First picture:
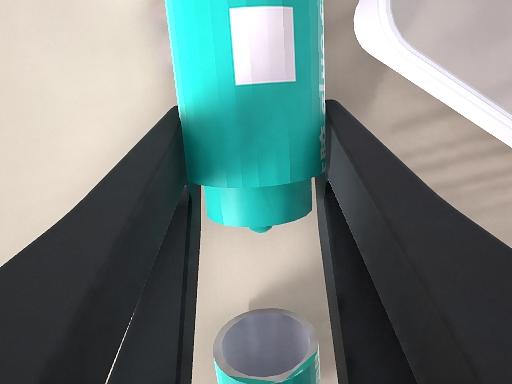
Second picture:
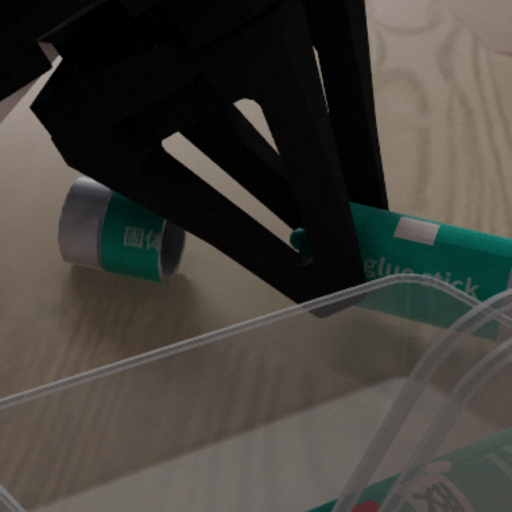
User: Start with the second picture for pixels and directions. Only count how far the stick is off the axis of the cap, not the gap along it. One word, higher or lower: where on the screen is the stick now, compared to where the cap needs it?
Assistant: higher
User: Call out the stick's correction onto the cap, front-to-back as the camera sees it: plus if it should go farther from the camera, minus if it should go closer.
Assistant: +4.9 mm
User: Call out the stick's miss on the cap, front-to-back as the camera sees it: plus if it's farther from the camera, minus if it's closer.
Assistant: -4.9 mm
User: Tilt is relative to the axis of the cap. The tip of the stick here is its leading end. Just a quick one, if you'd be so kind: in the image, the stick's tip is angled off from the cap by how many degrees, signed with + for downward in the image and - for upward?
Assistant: -3°
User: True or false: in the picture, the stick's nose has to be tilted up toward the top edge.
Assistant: False
